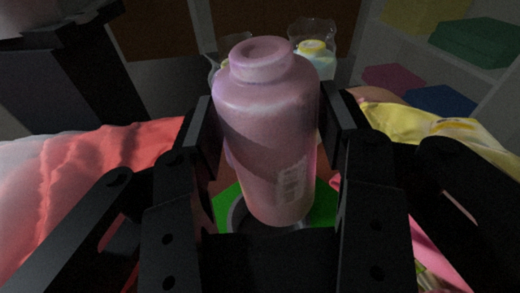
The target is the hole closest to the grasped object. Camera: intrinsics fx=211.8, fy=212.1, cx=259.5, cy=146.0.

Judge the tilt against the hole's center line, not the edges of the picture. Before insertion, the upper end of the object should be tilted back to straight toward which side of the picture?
Right
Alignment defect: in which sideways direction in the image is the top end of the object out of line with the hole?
Left
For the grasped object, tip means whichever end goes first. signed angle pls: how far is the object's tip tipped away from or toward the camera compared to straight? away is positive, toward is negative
+3.8°
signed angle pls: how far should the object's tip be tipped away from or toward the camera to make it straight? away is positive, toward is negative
-3.8°
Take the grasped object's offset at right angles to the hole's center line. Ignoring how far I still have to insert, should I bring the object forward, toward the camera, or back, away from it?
I should bring it forward.
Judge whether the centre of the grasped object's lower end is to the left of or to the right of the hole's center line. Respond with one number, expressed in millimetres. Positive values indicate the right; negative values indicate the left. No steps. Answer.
9
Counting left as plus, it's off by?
-9 mm
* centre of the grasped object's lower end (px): (279,195)
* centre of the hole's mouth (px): (268,217)
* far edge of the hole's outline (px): (269,186)
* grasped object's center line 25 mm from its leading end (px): (277,178)
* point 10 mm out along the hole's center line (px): (268,211)
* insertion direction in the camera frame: [0.04, 0.71, 0.71]
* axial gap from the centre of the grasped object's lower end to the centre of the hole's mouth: 4 mm
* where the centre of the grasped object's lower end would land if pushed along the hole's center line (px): (279,197)
